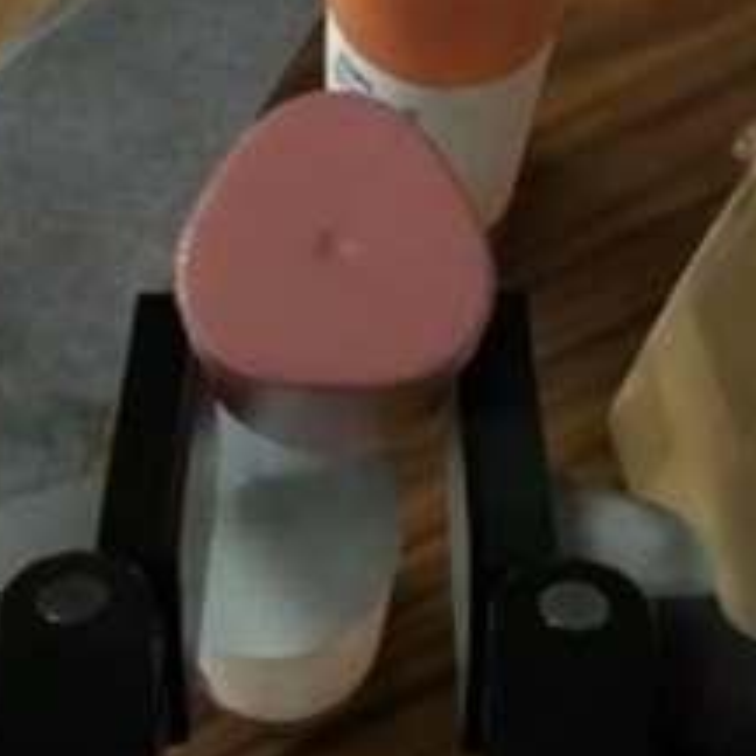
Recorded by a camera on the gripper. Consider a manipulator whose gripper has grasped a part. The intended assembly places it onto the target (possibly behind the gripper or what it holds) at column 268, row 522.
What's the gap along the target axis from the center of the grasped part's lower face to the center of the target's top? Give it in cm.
Unclear from nearly end-on: about 1.40 to 3.60 cm. A side view would help.
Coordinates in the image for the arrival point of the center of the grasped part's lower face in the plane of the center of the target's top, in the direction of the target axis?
x=330, y=359
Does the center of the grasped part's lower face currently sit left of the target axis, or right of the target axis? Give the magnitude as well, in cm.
right, 0.66 cm
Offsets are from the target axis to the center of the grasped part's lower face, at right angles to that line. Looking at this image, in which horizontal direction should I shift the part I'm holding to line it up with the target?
To the left.
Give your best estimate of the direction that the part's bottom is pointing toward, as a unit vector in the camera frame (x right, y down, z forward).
[0.04, 0.31, 0.95]
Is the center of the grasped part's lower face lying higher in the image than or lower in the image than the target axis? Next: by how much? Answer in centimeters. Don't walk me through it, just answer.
higher, 1.67 cm
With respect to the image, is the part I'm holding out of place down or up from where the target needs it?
up
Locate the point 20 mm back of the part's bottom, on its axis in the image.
x=334, y=259
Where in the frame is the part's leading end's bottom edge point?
x=334, y=457
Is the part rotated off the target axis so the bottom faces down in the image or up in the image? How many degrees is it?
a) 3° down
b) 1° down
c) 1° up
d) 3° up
d
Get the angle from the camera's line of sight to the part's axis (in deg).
13°
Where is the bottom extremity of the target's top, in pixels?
x=269, y=660
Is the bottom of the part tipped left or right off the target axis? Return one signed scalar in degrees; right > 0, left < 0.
0
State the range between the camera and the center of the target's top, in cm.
20.6 cm
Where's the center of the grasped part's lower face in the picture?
x=332, y=311
